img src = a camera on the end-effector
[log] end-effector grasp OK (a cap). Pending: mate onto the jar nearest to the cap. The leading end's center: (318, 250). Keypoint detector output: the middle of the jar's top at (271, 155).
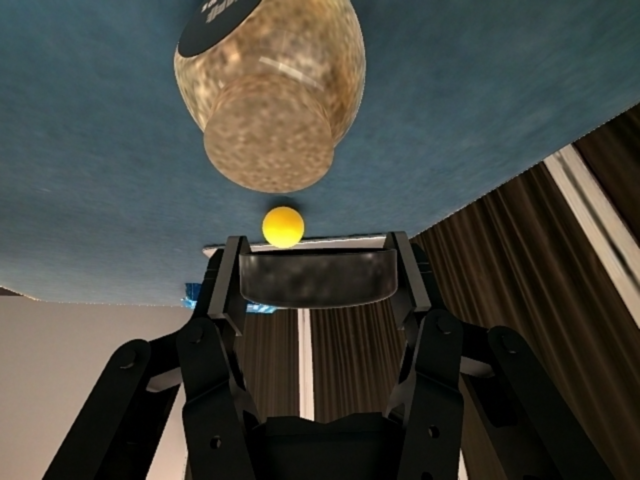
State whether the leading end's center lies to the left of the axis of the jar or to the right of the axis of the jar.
right

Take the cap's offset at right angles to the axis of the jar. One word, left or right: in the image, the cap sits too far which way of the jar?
right

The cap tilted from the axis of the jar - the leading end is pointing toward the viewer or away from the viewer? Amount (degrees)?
toward, 25°

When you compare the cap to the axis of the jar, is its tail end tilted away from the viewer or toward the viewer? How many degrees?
away, 25°

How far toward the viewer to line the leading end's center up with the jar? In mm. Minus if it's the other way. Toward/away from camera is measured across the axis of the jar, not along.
+15.5

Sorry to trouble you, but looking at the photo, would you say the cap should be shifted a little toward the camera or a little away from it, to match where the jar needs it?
toward
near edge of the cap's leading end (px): (328, 254)
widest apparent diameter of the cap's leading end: 157 px
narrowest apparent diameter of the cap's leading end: 7 px
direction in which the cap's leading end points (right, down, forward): [-0.03, -1.00, 0.00]
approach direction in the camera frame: [-0.05, -0.90, 0.43]

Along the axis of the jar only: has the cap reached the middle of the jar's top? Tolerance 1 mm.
no
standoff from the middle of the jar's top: 38.4 mm
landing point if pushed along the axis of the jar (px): (314, 179)
